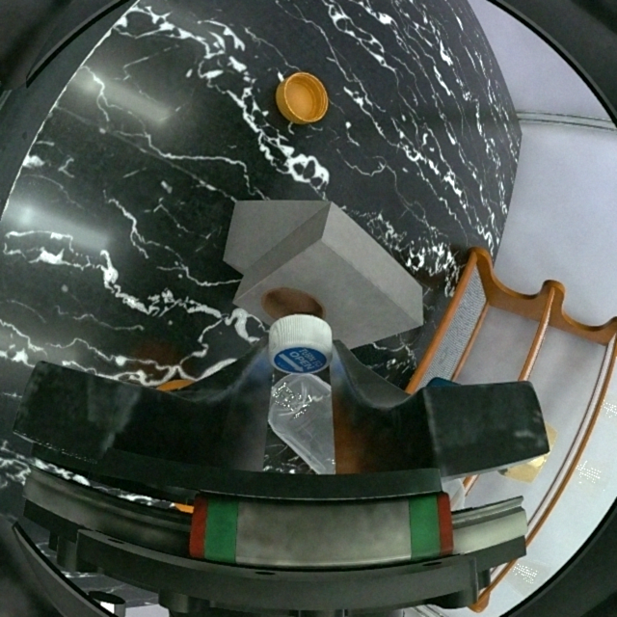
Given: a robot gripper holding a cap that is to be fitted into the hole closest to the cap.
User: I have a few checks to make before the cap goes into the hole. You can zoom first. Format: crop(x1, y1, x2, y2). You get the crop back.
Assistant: crop(230, 250, 360, 380)
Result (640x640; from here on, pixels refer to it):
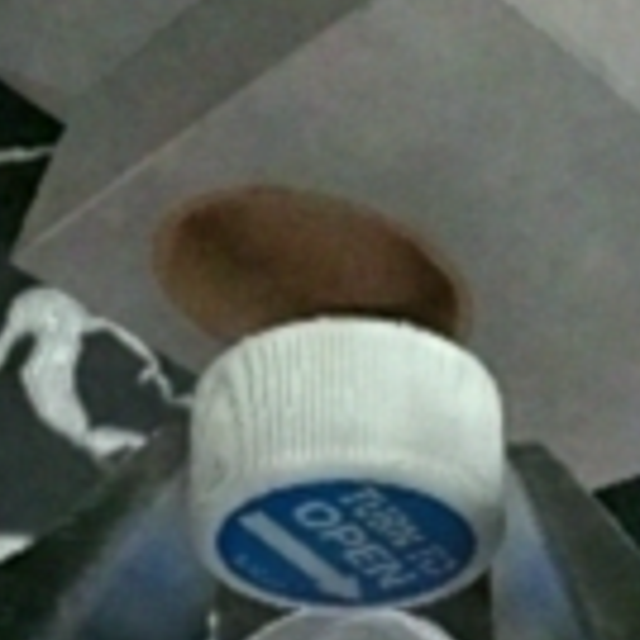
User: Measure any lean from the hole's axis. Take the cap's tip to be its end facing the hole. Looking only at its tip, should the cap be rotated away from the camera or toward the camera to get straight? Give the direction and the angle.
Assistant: Toward the camera, 7°
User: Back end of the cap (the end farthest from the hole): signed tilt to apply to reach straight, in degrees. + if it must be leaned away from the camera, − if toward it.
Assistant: 7°
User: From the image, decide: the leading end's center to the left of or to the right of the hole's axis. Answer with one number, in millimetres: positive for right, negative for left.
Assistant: 6.6
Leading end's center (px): x=346, y=410
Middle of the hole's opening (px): x=310, y=292
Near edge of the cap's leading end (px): x=370, y=317
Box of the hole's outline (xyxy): [164, 195, 460, 374]
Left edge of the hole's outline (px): x=163, y=252
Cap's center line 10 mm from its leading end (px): x=346, y=496
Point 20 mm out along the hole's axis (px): x=262, y=459
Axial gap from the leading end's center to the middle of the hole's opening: 11.8 mm
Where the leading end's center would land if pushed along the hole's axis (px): x=371, y=314
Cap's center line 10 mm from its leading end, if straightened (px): x=324, y=498
